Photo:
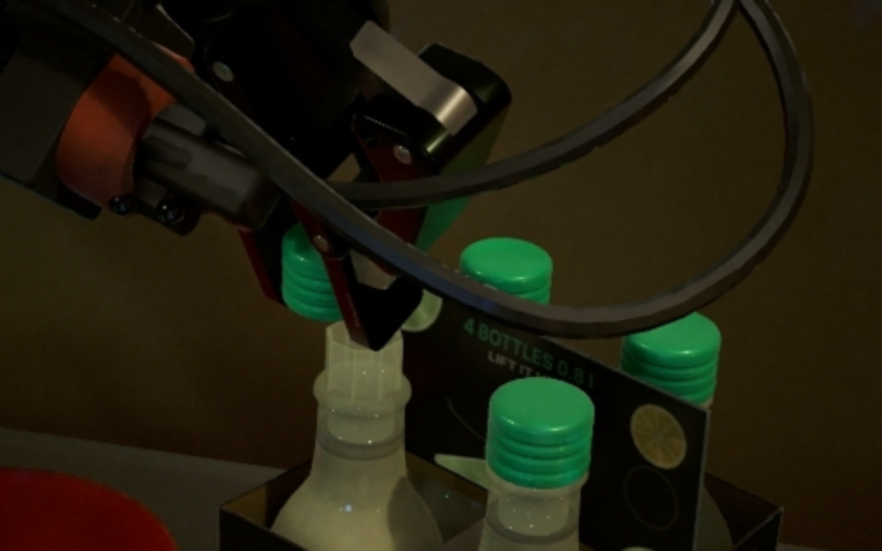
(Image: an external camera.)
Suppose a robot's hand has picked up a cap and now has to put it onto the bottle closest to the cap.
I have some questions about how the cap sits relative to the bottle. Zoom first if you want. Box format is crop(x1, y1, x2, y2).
crop(210, 220, 420, 430)
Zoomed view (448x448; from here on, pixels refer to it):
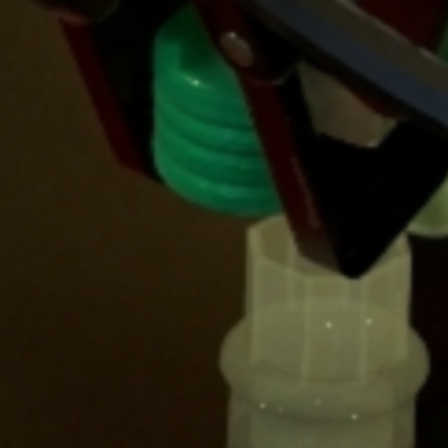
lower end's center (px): [261, 161]
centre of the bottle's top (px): [329, 242]
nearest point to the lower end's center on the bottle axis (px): [332, 180]
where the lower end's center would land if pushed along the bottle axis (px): [258, 223]

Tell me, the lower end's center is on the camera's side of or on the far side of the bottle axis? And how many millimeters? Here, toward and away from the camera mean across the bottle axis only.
far side, 4.2 mm

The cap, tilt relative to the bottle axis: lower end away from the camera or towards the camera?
away

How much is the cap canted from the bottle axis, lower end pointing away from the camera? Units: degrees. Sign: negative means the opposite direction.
4.9

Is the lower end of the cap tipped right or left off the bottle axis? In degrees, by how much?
right, 1.5°

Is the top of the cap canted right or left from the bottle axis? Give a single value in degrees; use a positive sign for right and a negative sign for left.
-1.5
